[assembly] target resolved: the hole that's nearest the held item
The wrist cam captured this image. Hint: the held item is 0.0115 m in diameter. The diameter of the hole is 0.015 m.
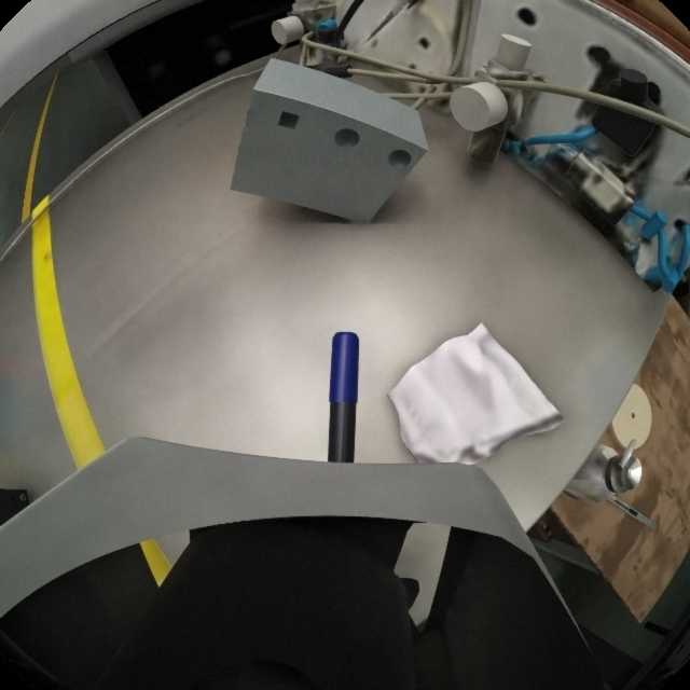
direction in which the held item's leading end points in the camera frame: [0.04, -0.98, 0.20]
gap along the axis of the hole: 125 mm

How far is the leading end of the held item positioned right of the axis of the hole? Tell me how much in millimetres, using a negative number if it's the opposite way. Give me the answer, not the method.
2

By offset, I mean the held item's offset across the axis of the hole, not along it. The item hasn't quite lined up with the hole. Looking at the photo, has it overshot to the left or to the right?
It has overshot to the right.

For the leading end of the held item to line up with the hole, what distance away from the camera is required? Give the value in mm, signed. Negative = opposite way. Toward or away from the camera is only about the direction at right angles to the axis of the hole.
-7
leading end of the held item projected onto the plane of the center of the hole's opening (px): [350, 147]
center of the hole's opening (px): [347, 138]
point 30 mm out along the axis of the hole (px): [345, 168]
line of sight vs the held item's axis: 77 deg
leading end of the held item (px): [346, 334]
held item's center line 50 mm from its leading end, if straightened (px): [343, 457]

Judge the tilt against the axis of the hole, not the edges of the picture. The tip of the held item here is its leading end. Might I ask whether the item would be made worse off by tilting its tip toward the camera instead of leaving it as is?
Yes
